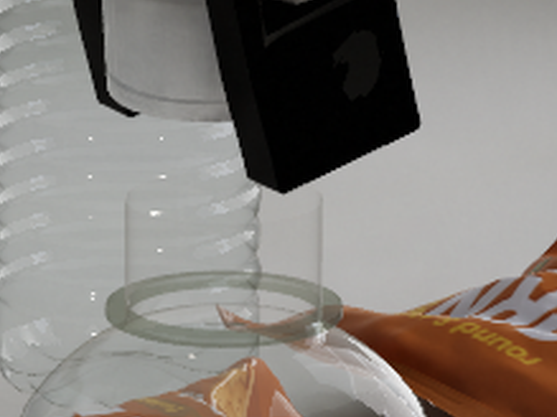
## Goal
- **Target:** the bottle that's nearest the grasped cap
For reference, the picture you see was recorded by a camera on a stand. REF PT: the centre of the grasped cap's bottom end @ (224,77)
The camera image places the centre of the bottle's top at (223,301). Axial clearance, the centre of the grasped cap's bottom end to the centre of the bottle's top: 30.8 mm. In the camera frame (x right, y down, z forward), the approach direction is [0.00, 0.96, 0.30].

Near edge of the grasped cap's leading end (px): (224,121)
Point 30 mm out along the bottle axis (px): (224,67)
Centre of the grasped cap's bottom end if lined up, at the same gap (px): (224,60)
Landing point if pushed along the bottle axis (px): (223,321)
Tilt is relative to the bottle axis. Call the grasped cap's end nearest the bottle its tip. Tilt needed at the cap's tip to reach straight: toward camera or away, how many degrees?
Toward, 7°
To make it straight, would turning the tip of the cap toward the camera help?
Yes
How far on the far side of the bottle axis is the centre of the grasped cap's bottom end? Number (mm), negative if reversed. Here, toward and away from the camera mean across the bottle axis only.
-8.4
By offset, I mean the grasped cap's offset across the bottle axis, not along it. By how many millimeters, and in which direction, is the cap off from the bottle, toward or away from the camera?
8.4 mm toward the camera
